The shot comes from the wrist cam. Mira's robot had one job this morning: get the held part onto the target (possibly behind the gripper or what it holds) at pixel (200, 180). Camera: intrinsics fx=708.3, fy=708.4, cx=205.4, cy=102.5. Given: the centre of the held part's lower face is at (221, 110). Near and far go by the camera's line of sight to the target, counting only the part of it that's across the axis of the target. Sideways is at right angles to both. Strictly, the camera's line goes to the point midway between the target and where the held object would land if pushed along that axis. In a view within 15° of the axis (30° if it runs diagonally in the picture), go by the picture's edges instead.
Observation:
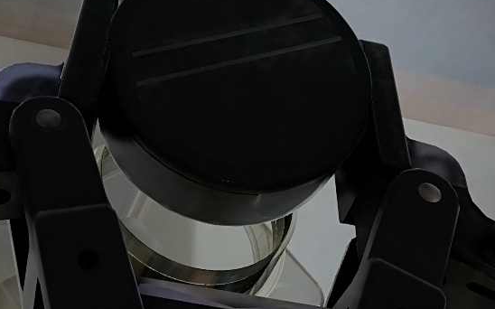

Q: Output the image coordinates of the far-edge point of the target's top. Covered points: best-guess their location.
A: (233, 115)

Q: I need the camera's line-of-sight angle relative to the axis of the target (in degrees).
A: 41°

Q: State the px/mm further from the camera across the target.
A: 3.3

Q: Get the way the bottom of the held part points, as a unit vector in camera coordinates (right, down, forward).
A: [-0.21, 0.52, 0.83]

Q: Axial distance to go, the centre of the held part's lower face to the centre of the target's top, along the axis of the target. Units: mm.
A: 16.6 mm

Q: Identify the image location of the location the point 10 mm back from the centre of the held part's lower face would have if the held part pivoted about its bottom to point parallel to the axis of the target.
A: (237, 78)

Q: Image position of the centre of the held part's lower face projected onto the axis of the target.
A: (224, 134)

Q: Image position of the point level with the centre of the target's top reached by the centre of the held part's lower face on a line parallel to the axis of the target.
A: (198, 156)

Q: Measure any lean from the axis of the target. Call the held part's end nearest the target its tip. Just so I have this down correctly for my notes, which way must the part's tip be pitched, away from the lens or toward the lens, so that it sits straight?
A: Toward

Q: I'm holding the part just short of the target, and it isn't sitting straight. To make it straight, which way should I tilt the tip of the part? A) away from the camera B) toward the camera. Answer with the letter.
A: B

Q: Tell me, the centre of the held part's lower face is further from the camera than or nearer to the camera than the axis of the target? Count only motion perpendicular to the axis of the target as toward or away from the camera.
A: Further

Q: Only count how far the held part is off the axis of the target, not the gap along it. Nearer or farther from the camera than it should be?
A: farther

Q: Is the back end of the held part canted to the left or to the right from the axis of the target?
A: Left
